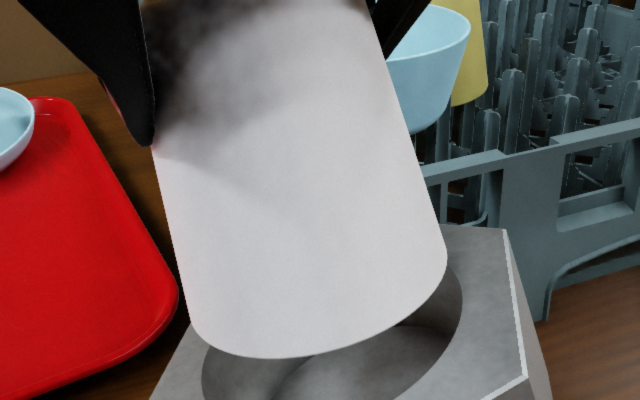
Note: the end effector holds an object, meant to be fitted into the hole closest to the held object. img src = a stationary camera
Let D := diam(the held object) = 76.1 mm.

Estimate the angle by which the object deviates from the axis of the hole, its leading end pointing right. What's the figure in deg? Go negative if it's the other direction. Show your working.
Leading end at [316, 274]
50 mm back along its center line: [272, 113]
If it were straight, that would be at [247, 122]
The difference has a component of 26.9 px right
At about 3.83 px/mm, that's 26.9 / 3.83 = 7.0 mm
Its tail end leans asin(7.0 / 50) = 8° that way, so its leading end points left
Answer: -8

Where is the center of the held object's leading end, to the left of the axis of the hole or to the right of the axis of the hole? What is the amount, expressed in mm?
3.4 mm right

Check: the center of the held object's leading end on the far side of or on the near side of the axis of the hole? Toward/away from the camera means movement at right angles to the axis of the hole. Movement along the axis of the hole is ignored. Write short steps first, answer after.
Leading end at [316, 274], hole at [326, 324]
Gap along the axis ≈ 12.6 mm
Pushed straight in, it lands at [331, 307]
Its miss has a component of 12.9 px to the far side
Scale that way ≈ 1.91 px/mm
Offset = 12.9 / 1.91 = 6.8 mm
Answer: far side
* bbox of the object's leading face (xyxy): [190, 213, 447, 361]
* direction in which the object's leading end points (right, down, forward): [0.23, 0.89, 0.39]
